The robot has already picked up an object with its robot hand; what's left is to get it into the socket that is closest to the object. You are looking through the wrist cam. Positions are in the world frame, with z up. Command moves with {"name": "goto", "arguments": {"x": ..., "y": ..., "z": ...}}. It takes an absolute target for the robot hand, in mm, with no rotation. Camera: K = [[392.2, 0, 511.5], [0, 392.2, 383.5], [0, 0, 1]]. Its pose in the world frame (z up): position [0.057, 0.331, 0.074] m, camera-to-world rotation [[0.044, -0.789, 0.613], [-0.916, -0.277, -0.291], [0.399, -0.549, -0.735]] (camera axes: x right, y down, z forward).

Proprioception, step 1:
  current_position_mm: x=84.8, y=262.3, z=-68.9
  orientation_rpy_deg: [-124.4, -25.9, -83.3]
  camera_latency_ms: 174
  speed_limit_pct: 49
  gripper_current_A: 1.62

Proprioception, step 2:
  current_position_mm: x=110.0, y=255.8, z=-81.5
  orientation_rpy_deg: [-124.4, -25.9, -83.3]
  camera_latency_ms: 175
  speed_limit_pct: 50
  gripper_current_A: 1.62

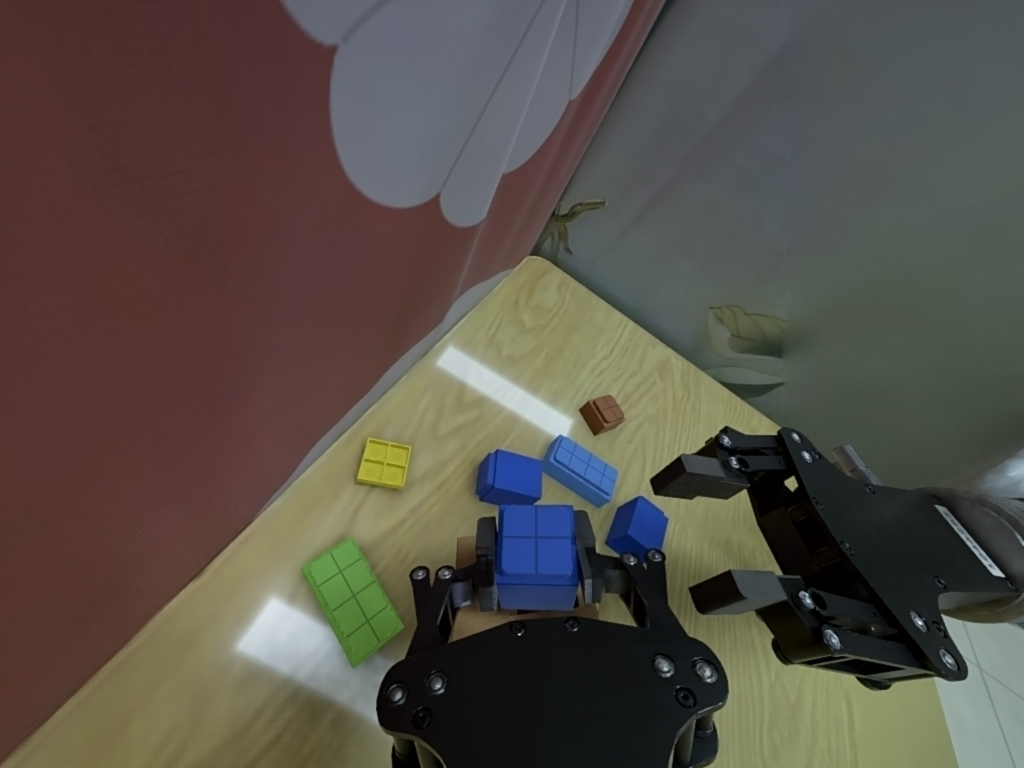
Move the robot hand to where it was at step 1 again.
{"name": "goto", "arguments": {"x": 84.8, "y": 262.3, "z": -68.9}}
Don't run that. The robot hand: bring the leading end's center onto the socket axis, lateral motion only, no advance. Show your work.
Now at x=110.0, y=255.8, z=-81.5
Move by x=4.2, y=-0.1, z=-0.9
x: 110.0 + 4.2 = 114.2
y: 255.8 - 0.1 = 255.7
z: -81.5 - 0.9 = -82.4
=> {"name": "goto", "arguments": {"x": 114.2, "y": 255.7, "z": -82.4}}
